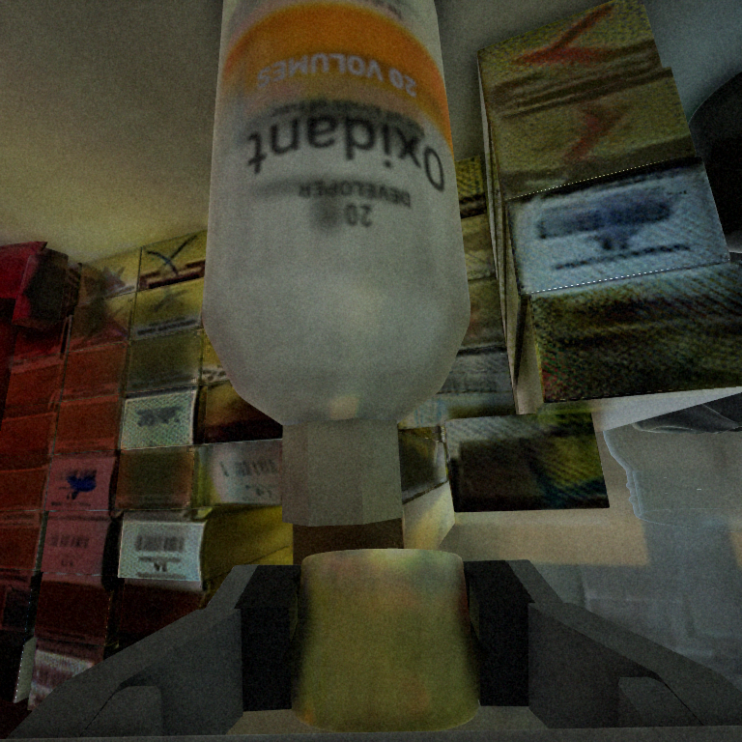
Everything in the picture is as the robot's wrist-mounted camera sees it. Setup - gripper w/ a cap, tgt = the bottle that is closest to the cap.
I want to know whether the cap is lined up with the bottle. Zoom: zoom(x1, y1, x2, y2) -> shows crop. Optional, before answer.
zoom(170, 352, 560, 742)
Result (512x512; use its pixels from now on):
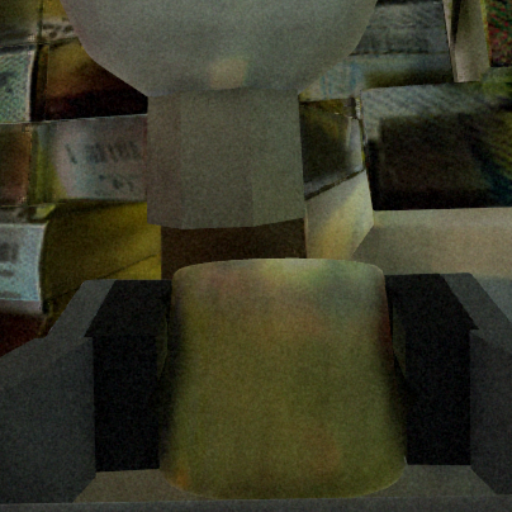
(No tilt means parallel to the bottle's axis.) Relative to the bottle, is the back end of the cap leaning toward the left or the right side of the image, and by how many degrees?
Toward the left side, 2 degrees
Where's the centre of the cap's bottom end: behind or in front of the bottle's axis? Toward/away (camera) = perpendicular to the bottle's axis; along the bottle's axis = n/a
in front
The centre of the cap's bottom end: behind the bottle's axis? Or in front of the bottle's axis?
in front
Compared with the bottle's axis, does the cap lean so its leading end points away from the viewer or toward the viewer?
away
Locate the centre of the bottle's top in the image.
[230, 215]
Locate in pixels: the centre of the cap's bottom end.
[277, 270]
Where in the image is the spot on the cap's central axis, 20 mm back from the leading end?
[281, 425]
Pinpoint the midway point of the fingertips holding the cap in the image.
[277, 314]
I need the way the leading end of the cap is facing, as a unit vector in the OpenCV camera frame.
[-0.01, -0.85, 0.52]
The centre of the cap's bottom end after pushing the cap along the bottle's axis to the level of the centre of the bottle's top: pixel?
[274, 217]
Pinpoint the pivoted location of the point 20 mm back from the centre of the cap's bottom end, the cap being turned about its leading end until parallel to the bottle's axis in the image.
[284, 411]
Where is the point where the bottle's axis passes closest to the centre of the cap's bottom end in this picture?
[231, 265]
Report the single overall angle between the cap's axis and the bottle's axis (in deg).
18°
